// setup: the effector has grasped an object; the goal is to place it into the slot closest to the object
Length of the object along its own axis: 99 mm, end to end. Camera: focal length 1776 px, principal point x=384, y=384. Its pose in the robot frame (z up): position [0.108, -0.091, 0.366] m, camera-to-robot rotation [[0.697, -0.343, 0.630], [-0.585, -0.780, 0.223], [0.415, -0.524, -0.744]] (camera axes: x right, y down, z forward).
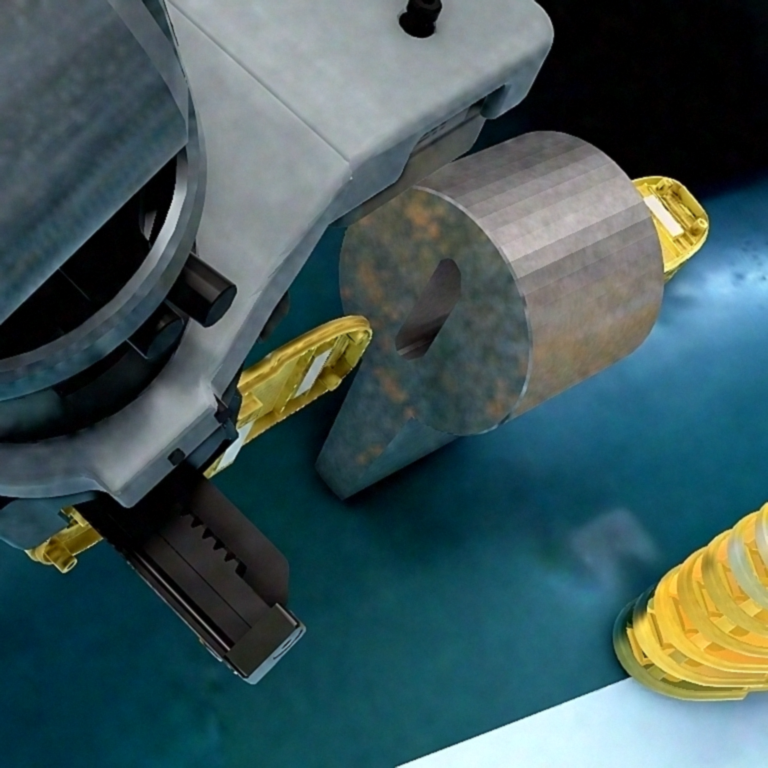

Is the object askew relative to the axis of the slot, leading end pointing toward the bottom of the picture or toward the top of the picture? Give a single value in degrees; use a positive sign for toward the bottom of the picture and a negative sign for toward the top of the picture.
-6

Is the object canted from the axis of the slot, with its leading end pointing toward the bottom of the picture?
no

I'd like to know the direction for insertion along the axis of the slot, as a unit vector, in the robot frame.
[1.00, 0.00, 0.00]

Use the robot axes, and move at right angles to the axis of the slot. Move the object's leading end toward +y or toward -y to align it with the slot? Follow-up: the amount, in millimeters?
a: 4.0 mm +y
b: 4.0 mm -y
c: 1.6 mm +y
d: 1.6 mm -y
b

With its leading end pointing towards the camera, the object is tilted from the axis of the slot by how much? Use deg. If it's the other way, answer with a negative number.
-3

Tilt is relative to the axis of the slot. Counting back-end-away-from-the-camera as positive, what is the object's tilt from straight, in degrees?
-3 degrees

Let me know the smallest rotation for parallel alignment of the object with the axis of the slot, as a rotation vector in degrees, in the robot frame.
[0, -1, -6]

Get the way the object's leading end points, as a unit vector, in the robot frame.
[0.99, 0.11, -0.01]

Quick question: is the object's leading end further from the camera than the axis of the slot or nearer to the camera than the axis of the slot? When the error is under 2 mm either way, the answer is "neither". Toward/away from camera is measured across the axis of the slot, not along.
further

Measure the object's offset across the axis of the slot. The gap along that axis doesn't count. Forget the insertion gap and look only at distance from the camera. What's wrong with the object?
Too far from the camera.

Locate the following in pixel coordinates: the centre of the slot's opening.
x=429, y=313

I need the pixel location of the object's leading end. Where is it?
x=358, y=341

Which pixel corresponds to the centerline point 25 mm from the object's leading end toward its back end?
x=287, y=386

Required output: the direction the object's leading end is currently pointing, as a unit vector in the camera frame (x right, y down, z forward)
[0.63, -0.42, 0.66]

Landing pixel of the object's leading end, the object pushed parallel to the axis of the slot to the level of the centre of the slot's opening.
x=403, y=321

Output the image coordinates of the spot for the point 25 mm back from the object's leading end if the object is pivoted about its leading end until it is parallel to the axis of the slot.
x=279, y=378

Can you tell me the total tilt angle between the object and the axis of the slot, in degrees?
6
